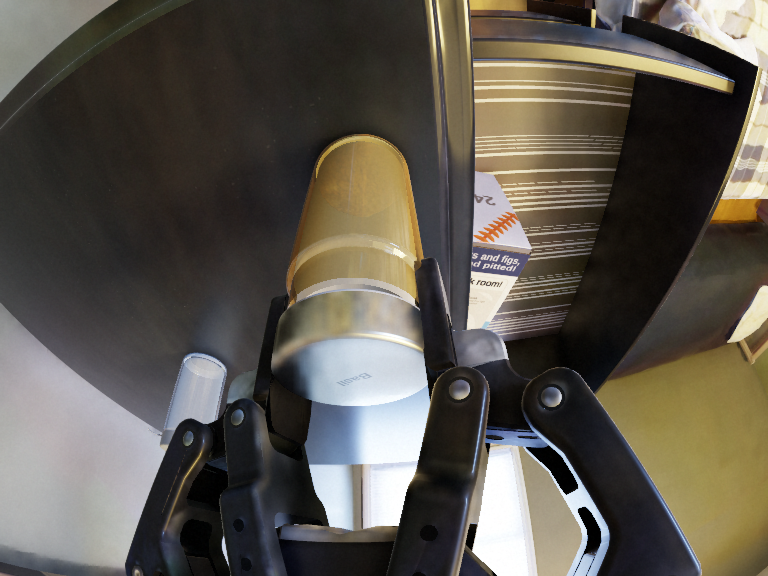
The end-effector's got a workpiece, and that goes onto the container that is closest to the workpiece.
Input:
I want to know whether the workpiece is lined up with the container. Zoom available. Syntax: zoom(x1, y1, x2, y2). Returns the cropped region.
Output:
zoom(240, 110, 530, 400)
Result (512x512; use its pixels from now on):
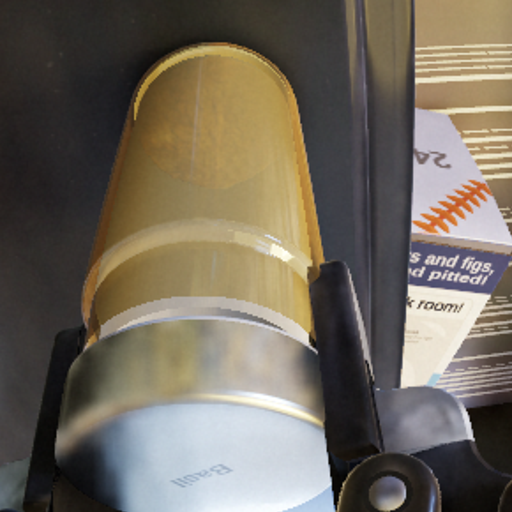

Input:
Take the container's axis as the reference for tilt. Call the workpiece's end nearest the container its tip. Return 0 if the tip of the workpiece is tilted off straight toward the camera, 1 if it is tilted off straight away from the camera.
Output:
0

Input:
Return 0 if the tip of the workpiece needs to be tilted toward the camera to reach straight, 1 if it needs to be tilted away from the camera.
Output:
1

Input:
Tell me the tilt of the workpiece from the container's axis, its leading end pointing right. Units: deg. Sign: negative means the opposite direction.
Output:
-1.4

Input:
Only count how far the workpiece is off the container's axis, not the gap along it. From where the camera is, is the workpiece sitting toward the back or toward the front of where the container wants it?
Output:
back

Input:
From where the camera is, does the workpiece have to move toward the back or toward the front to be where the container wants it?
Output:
front
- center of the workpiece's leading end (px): (201, 401)
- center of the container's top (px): (204, 327)
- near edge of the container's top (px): (208, 232)
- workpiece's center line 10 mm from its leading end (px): (201, 456)
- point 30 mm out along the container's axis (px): (200, 487)
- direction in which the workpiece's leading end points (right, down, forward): [-0.05, -0.77, 0.64]
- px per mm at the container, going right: 5.9
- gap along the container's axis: 12.7 mm
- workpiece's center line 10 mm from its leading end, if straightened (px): (199, 455)
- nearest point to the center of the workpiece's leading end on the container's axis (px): (202, 388)
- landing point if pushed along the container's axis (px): (202, 340)
